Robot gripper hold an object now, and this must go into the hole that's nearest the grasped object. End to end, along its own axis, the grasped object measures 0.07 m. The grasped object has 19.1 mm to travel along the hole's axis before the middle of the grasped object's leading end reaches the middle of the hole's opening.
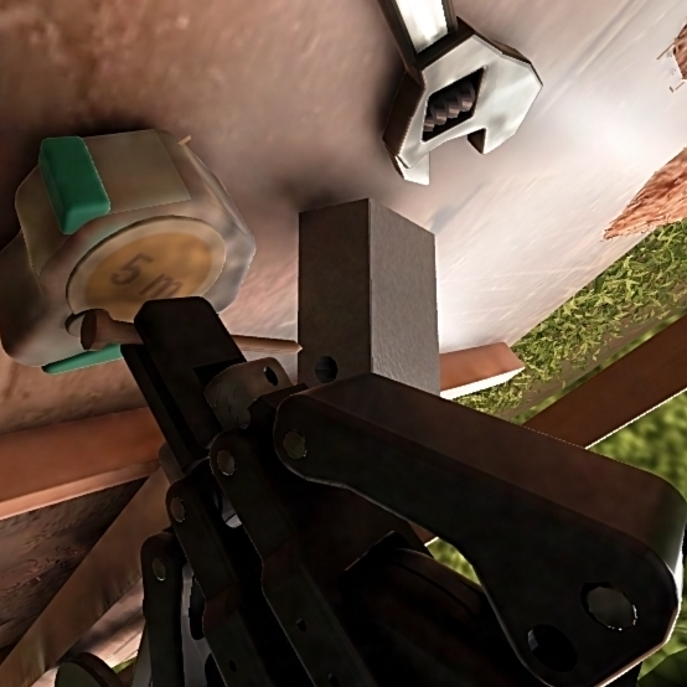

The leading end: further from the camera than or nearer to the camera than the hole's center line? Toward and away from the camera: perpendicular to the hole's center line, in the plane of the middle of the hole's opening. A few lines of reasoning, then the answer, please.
Leading end at (302, 348), hole at (326, 369)
Gap along the axis ≈ 19.1 mm
Pushed straight in, it lands at (334, 351)
Its miss has a component of 7.1 px nearer to the camera
Scale that way ≈ 2.5 px/mm
Offset = 7.1 / 2.5 = 2.8 mm
So: Nearer
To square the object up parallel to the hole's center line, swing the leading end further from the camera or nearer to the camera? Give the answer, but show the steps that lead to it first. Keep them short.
If it were straight, the object would be seen about 35° from end-on
It's seen about 46° from end-on
Its rear end leans 46 - 35 = 11° further from the camera, so its leading end points nearer to the camera
So: Further
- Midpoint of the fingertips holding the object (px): (161, 320)
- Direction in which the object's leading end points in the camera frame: [0.77, 0.14, 0.62]
